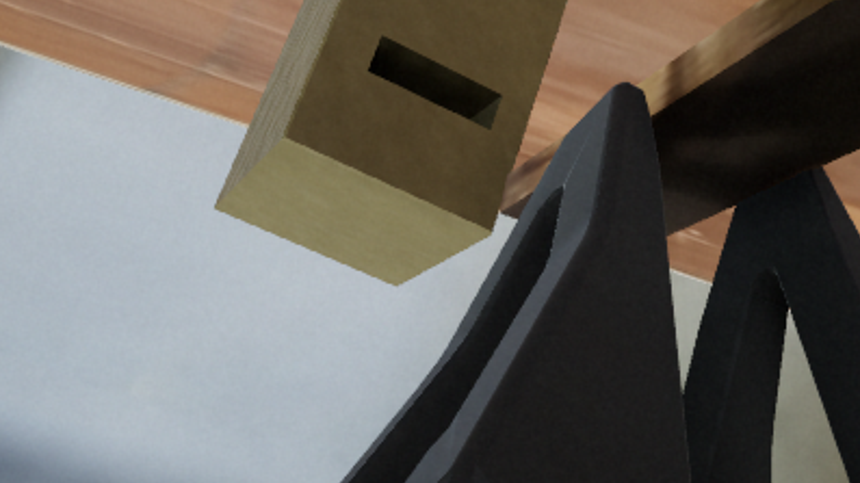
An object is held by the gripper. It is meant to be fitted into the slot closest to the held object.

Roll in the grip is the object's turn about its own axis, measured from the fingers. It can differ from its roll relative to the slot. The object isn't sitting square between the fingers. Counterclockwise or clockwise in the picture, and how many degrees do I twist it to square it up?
Clockwise, 6°

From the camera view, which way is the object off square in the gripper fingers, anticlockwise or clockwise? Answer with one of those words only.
anticlockwise

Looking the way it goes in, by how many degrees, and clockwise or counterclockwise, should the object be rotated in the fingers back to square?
It should be rotated 6° clockwise back to square.

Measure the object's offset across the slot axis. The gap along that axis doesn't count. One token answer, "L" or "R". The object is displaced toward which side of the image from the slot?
R

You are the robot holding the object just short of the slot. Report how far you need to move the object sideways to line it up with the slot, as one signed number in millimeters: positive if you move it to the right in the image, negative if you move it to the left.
-14.0 mm

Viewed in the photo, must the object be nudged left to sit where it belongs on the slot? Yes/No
Yes

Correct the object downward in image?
No

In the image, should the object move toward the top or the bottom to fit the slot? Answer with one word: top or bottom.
top

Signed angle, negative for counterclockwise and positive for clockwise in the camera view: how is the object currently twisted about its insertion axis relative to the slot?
-6°

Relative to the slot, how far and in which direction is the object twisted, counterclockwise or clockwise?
It's twisted 6° counterclockwise.
